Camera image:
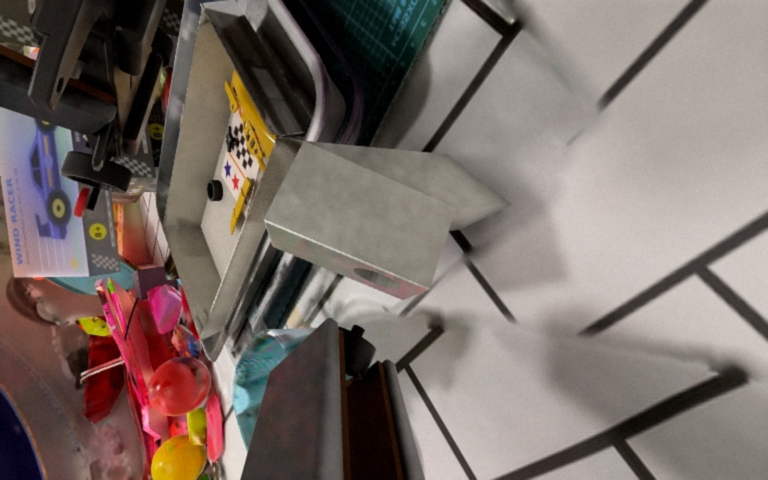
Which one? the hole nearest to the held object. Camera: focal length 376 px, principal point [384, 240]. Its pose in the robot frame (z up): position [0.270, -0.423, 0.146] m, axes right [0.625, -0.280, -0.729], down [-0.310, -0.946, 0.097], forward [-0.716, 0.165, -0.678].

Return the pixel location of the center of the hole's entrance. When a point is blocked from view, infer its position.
[377, 278]

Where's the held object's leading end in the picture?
[359, 327]

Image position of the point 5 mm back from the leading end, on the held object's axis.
[351, 342]

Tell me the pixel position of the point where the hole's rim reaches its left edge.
[353, 269]

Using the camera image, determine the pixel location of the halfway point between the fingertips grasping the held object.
[333, 369]

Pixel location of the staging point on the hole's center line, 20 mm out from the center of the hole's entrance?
[356, 333]

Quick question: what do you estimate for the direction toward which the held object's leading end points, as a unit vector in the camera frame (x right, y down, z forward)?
[0.43, -0.77, 0.47]

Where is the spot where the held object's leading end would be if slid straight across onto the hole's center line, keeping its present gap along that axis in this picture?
[357, 329]

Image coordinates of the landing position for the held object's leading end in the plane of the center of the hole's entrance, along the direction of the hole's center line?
[379, 274]

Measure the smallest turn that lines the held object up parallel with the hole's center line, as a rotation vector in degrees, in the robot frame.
[10, -5, -3]

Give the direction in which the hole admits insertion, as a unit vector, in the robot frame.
[0.27, 0.79, -0.55]

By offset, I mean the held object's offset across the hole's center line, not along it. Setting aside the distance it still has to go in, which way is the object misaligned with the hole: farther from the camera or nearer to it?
Nearer

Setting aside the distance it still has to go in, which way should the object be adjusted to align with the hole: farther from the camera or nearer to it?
Farther

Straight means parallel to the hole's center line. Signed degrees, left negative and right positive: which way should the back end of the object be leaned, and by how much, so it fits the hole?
+7°

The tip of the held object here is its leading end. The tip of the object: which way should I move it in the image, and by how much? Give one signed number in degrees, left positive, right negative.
7°

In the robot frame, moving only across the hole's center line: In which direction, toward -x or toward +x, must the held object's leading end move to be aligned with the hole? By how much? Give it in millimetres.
-x, 7 mm

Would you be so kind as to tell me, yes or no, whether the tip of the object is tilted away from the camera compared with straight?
Yes

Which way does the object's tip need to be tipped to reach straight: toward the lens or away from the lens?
Toward the lens, by 10°.
